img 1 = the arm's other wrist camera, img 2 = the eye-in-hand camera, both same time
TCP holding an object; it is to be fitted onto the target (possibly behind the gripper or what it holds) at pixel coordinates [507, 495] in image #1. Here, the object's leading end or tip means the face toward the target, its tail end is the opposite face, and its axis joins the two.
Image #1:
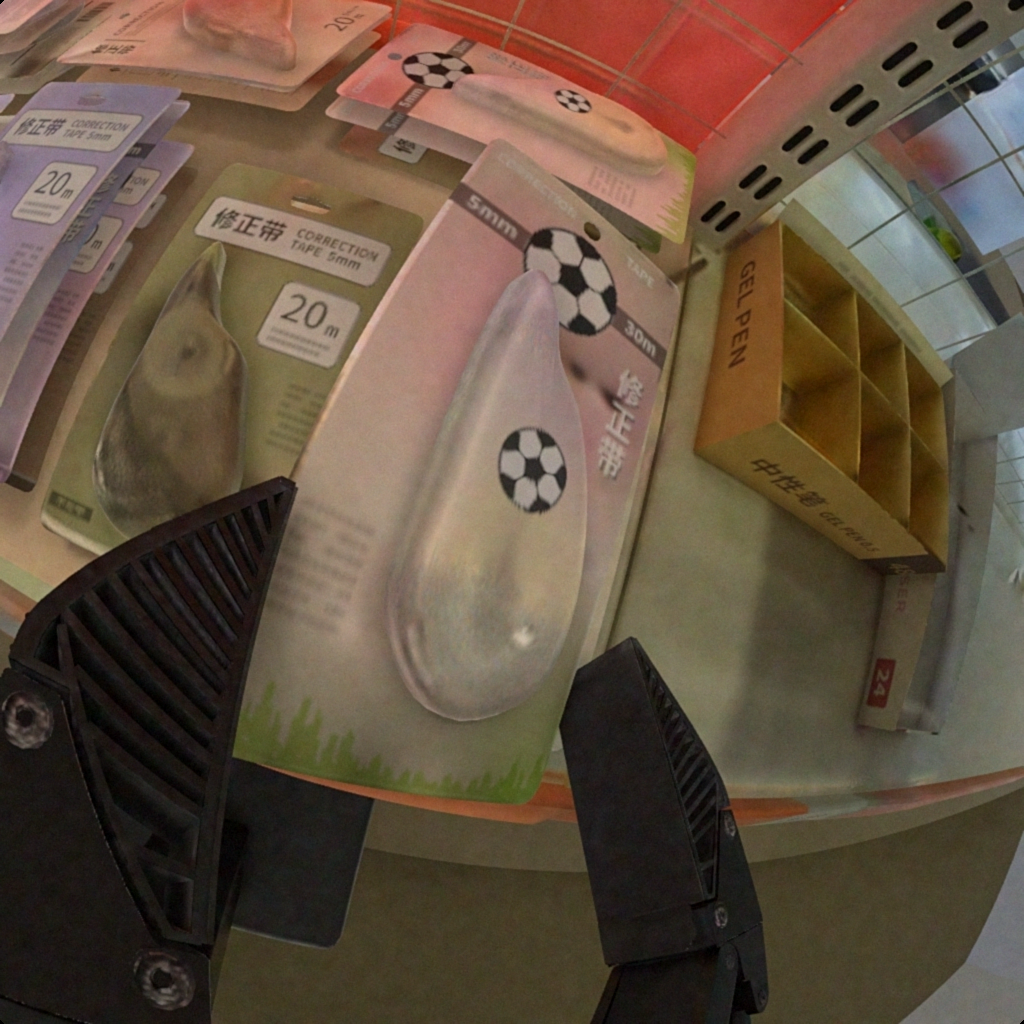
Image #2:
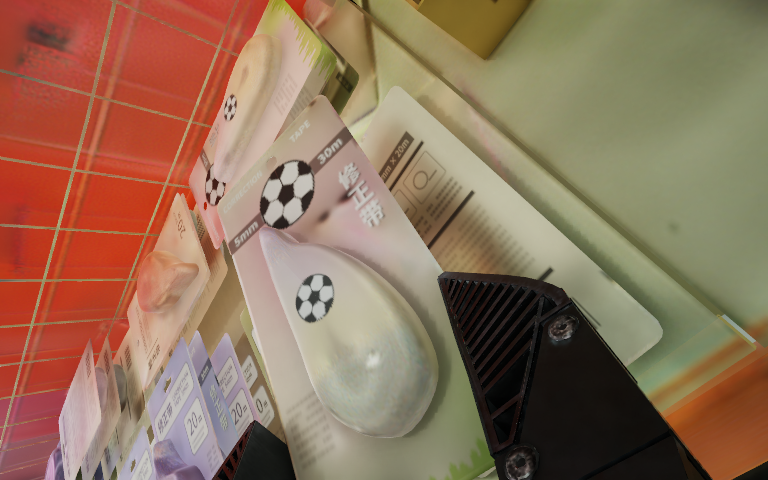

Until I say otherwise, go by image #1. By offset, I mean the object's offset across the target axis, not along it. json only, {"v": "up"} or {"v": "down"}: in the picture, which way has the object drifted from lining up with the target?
{"v": "up"}

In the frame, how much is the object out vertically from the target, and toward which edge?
6.0 mm, toward the top edge

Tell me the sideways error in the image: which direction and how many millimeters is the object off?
Left, 15.3 mm

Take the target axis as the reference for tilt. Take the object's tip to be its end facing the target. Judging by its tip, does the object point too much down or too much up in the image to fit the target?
up

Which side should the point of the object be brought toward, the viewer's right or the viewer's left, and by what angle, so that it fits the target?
The viewer's right, 17°

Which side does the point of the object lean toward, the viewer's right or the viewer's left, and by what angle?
The viewer's left, 17°

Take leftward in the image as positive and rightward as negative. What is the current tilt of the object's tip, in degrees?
17°
